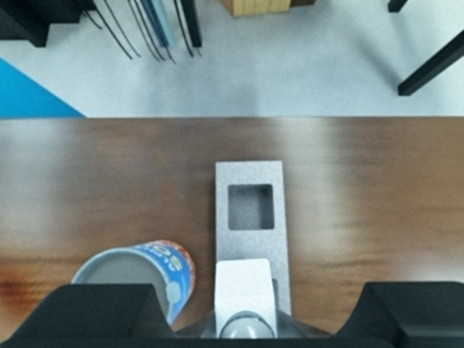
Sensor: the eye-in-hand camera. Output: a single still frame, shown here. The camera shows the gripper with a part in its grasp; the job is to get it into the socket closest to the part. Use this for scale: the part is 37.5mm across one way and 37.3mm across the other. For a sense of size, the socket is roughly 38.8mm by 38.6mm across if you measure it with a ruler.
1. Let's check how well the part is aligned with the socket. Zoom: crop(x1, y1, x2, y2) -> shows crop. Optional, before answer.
crop(140, 188, 300, 348)
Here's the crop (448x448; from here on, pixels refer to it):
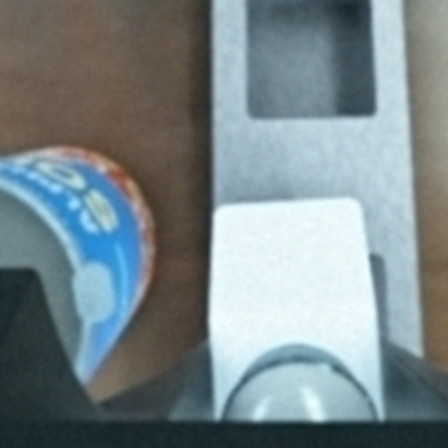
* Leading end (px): (291, 273)

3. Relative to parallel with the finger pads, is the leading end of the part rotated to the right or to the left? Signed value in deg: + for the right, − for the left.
0

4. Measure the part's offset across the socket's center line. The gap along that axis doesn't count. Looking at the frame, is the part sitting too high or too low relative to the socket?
Too high

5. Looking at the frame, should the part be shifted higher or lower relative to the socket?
Lower
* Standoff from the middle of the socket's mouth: 16 mm

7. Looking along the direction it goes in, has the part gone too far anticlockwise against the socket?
Yes

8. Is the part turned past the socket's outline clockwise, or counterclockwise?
counterclockwise

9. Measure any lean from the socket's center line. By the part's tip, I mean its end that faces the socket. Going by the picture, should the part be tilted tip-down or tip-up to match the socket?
tip-down

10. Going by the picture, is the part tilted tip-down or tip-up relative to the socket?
tip-up
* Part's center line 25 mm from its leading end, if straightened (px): (293, 301)
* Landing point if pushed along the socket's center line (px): (290, 258)
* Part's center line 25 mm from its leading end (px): (293, 319)
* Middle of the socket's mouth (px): (318, 328)
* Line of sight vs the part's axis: 22°
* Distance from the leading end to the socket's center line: 20 mm
